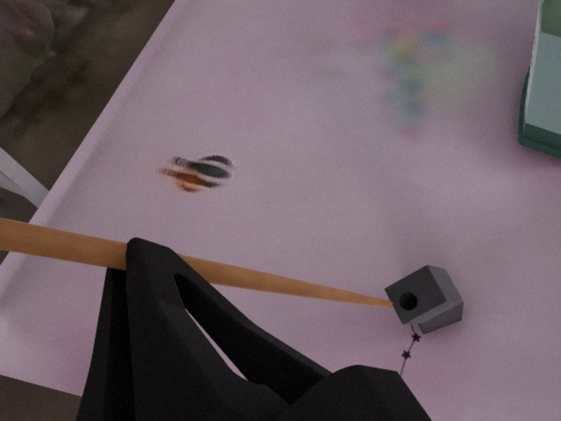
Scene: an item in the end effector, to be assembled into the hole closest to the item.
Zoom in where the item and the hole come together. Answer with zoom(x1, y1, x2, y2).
zoom(340, 250, 440, 350)
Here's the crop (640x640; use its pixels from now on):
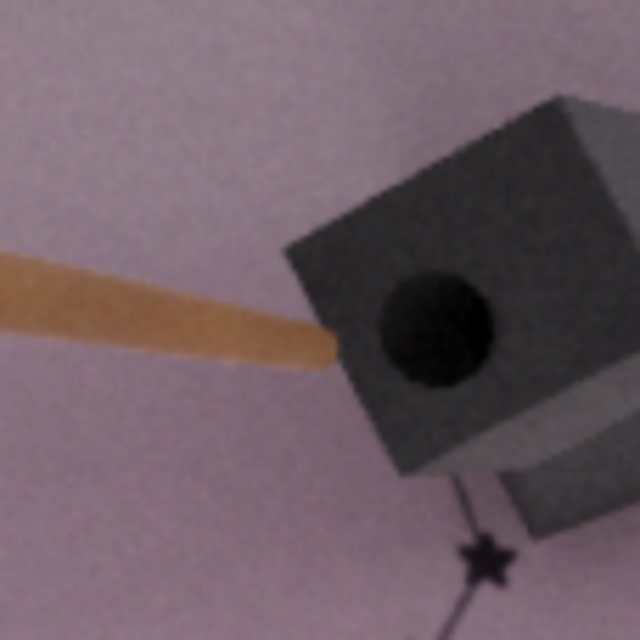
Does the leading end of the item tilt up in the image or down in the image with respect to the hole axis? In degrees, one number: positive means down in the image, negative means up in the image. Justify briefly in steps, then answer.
Leading end at (321, 349)
50 mm back along its center line: (90, 307)
If it were straight, that would be at (103, 345)
The difference has a component of 37.8 px up in the image
At about 13.49 px/mm, that's 37.8 / 13.49 = 2.8 mm
Its tail end leans asin(2.8 / 50) = 3° that way, so its leading end points down in the image
Final answer: 3
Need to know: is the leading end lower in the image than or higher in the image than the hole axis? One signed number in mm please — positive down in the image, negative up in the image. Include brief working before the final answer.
Leading end at (321, 349), hole at (435, 329)
Gap along the axis ≈ 13.0 mm
Pushed straight in, it lands at (368, 350)
Its miss has a component of 23.1 px down in the image
Scale that way ≈ 11.36 px/mm
Offset = 23.1 / 11.36 = 2.0 mm
Final answer: 2.0
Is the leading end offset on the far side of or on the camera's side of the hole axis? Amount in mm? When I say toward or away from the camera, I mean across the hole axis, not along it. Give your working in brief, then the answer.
Leading end at (321, 349), hole at (435, 329)
Gap along the axis ≈ 13.0 mm
Pushed straight in, it lands at (368, 350)
Its miss has a component of 67.2 px away from the camera
Scale that way ≈ 10.94 px/mm
Offset = 67.2 / 10.94 = 6.1 mm
Final answer: Far side, 6.1 mm
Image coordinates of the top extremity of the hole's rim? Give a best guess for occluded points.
(435, 269)
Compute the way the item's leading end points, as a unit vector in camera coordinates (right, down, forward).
[0.51, 0.20, 0.84]
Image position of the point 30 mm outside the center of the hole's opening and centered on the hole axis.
(325, 325)
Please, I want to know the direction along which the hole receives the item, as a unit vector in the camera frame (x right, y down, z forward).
[0.49, 0.15, 0.86]
